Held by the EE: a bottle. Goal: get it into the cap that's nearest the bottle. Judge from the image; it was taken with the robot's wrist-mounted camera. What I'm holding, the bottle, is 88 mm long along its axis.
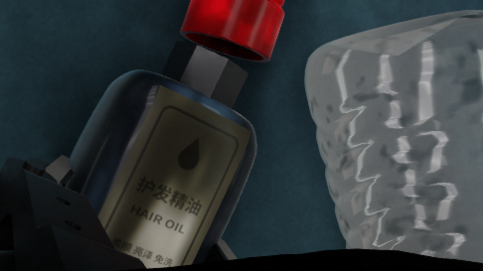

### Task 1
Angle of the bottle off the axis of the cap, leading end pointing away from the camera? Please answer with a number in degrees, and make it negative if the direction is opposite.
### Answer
3
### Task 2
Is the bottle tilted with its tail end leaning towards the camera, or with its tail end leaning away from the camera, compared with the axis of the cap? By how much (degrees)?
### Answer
towards, 3 deg
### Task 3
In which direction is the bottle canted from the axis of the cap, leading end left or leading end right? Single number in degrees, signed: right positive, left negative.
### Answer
7
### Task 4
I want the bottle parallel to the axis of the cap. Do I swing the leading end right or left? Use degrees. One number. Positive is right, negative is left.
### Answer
-7
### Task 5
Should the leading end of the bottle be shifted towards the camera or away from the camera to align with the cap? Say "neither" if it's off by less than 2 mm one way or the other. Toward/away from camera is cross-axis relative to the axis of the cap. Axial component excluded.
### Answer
away
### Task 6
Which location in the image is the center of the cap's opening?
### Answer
[224, 47]
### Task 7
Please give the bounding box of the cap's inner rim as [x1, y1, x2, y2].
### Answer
[185, 32, 263, 60]
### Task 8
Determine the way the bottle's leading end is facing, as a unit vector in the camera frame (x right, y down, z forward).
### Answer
[0.44, -0.90, 0.05]
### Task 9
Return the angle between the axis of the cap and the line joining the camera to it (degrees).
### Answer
81 deg
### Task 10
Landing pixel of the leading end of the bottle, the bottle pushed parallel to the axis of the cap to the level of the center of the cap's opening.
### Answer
[218, 40]
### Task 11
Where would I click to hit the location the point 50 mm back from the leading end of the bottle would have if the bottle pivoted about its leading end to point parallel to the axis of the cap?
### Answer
[162, 208]
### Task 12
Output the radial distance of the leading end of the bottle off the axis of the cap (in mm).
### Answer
9.1 mm
